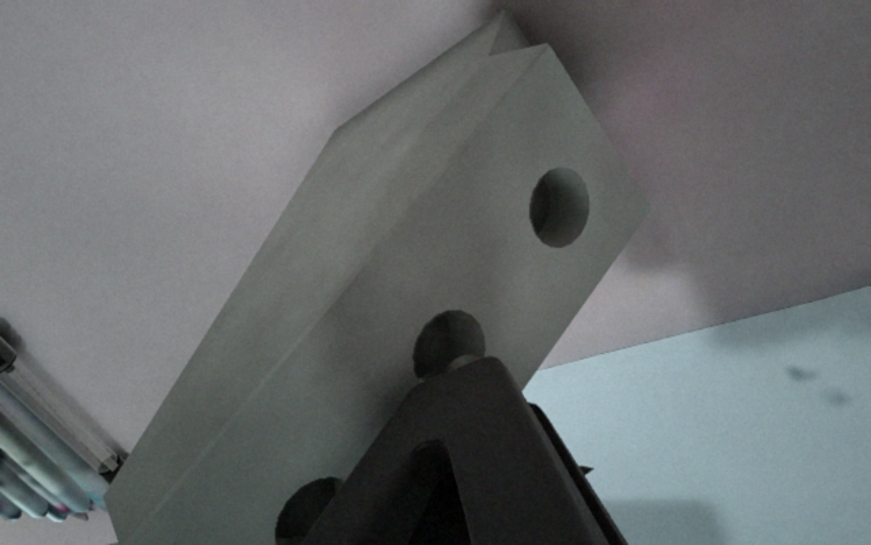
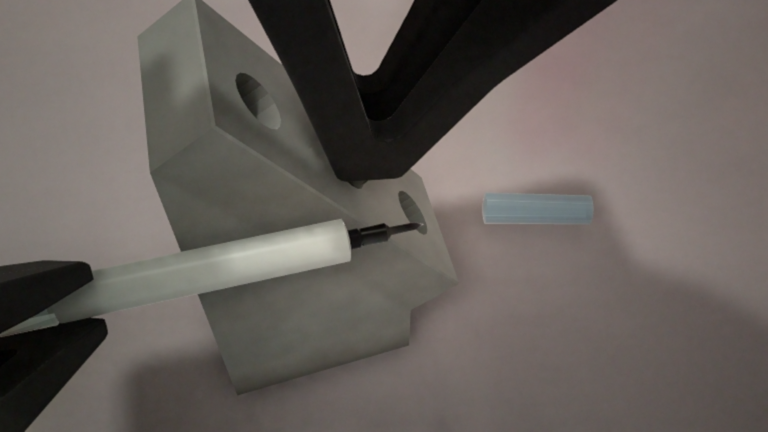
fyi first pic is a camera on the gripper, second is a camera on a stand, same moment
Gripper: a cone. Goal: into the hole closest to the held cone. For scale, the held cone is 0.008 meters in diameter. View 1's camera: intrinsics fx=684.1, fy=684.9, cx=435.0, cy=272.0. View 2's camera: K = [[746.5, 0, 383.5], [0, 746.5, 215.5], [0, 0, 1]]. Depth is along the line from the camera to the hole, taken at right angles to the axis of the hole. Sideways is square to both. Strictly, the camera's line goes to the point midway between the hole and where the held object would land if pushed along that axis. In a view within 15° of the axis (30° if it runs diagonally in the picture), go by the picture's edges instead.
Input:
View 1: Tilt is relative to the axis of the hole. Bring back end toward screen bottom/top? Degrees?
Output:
Toward screen top, 10°
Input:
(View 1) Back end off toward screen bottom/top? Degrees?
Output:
Toward screen bottom, 10°
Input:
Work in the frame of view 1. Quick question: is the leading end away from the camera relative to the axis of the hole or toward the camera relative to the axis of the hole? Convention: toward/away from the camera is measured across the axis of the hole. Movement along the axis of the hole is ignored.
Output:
Away
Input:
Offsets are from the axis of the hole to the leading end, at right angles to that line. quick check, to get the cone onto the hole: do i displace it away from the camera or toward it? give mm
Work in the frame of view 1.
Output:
toward the camera, 3.3 mm
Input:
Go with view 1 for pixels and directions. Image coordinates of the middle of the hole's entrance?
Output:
(450, 352)
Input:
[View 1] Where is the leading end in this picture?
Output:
(463, 379)
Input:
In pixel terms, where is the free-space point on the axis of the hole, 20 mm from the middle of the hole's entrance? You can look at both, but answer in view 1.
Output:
(541, 388)
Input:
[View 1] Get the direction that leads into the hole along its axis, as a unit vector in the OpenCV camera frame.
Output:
[-0.54, -0.13, 0.83]
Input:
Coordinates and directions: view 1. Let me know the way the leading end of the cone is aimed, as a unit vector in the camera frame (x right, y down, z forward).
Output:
[-0.42, -0.26, 0.87]
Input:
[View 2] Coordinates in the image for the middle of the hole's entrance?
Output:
(346, 164)
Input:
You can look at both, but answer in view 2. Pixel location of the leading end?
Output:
(349, 172)
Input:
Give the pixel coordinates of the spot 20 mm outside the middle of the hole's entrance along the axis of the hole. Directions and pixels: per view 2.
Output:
(419, 117)
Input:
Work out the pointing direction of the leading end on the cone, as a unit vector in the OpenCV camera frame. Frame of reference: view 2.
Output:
[-0.69, 0.54, 0.47]
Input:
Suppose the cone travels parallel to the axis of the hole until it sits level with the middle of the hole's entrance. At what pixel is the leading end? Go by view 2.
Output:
(345, 175)
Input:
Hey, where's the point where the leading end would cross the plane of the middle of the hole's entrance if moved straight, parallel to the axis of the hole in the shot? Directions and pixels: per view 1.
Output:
(459, 377)
